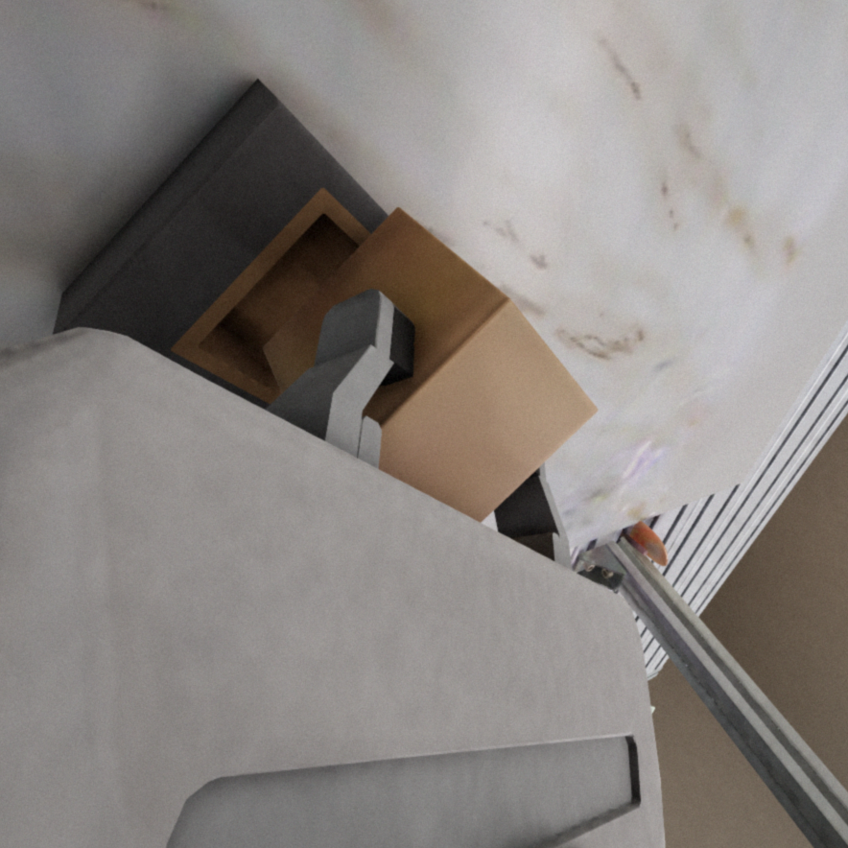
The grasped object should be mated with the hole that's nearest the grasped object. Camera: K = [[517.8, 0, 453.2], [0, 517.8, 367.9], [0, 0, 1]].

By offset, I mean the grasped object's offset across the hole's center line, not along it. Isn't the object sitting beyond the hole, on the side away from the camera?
No

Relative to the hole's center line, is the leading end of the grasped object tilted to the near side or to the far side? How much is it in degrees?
0 deg

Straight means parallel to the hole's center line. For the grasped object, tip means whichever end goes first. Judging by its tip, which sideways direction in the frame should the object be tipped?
Right

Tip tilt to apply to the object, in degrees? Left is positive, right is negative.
-2°

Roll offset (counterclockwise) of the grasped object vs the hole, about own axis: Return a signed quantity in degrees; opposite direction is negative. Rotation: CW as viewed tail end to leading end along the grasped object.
-1

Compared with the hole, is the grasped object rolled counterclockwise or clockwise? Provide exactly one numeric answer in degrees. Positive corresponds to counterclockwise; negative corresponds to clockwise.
-1

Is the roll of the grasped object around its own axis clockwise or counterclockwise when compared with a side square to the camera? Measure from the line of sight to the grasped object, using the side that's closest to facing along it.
counterclockwise
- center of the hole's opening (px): (326, 330)
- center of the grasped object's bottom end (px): (389, 330)
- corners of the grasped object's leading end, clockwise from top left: (397, 205), (494, 316), (383, 426), (258, 348)
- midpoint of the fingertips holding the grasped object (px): (452, 377)
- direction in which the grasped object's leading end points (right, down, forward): [-0.46, -0.54, 0.70]
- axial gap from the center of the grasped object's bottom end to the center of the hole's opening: 21 mm
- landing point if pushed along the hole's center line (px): (370, 301)
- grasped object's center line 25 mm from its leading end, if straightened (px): (417, 371)
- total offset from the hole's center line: 19 mm
